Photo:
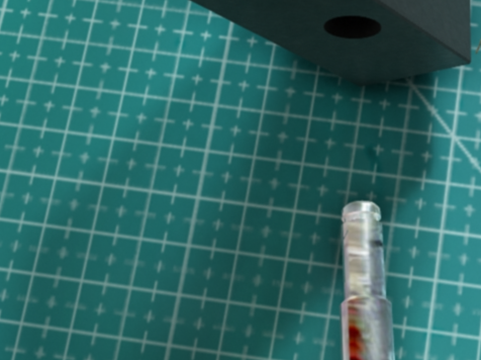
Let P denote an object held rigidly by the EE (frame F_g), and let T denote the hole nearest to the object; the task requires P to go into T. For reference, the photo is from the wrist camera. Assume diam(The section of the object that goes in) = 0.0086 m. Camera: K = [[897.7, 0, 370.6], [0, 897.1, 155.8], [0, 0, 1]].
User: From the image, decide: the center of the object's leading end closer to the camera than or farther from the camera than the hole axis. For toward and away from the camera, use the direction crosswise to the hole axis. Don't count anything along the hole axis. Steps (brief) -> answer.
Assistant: Leading end at x=360, y=206, hole at x=352, y=27
Gap along the axis ≈ 30.8 mm
Pushed straight in, it lands at x=363, y=40
Its miss has a component of 12.7 px farther from the camera
Scale that way ≈ 2.18 px/mm
Offset = 12.7 / 2.18 = 5.8 mm
Final answer: farther
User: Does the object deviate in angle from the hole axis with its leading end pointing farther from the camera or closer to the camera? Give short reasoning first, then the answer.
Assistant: If it were straight, the object would be seen about 78° from end-on
It's seen about 67° from end-on
Its back end leans 78 - 67 = 11° closer to the camera, so its leading end points farther from the camera
Final answer: farther
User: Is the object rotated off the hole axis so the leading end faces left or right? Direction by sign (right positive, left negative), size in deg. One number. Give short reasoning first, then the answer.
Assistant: Leading end at x=360, y=206
20 mm back along its center line: x=366, y=319
If it were straight, that would be at x=358, y=323
The difference has a component of 7.1 px right
At about 6.06 px/mm, that's 7.1 / 6.06 = 1.2 mm
Its back end leans asin(1.2 / 20) = 3° that way, so its leading end points left
Final answer: -3
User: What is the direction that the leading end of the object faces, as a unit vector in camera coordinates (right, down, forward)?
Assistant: [-0.05, -0.90, 0.43]
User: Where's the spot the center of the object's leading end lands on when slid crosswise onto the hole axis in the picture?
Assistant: x=348, y=199
